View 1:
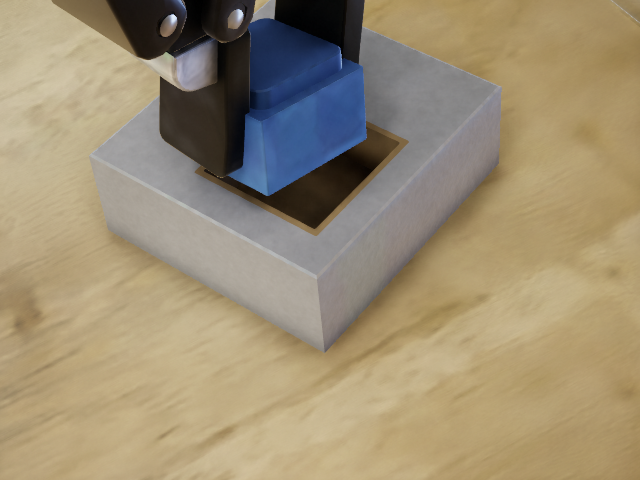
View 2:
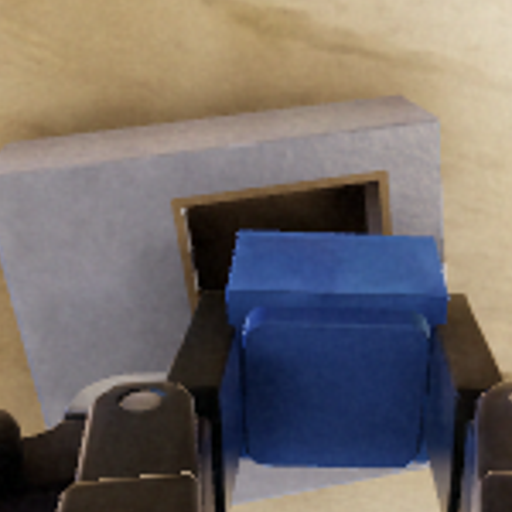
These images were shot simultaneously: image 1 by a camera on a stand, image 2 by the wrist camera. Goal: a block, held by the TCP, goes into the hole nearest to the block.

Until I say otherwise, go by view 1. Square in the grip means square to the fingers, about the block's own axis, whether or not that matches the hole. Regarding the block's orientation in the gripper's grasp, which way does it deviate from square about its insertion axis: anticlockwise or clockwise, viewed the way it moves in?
Clockwise

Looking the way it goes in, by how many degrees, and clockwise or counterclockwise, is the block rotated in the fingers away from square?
It's rotated 2° clockwise away from square.

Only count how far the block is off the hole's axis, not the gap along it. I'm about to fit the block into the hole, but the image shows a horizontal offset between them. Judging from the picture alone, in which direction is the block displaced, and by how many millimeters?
Left, 7 mm.

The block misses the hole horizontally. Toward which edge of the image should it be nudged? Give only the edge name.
right

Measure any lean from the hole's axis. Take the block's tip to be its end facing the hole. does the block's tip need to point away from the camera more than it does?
yes

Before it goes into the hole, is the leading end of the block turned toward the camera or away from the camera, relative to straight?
toward

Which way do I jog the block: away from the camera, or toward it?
away

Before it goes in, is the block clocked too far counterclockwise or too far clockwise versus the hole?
clockwise

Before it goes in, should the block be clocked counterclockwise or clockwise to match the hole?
counterclockwise

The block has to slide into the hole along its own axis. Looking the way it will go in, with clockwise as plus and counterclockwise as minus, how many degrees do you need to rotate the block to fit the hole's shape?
-7°

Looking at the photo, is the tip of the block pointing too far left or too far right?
It's pointing too far left.

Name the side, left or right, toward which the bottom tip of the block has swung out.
left

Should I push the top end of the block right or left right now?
Left
